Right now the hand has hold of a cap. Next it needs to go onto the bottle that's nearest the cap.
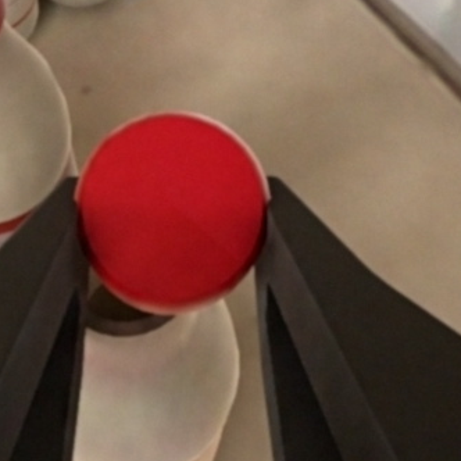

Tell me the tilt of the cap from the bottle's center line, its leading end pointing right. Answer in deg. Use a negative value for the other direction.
1

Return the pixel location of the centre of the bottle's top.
[125, 260]

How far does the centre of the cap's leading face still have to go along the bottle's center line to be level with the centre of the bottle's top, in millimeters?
5.2 mm

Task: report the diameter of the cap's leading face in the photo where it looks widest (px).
184 px

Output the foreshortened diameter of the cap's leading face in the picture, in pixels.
179 px

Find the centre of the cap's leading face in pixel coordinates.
[171, 219]

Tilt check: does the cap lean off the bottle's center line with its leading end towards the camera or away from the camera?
away

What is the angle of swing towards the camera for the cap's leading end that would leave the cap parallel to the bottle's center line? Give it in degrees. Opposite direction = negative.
15

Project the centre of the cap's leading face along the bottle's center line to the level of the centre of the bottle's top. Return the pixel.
[171, 233]

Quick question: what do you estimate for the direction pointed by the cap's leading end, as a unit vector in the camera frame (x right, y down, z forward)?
[-0.02, 0.35, 0.94]

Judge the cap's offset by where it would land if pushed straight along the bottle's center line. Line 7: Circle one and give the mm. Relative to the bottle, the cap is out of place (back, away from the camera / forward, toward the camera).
Back, away from the camera, 3.6 mm

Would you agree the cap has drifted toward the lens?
No

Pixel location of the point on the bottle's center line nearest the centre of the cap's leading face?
[124, 246]

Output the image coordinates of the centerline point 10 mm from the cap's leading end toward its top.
[172, 209]
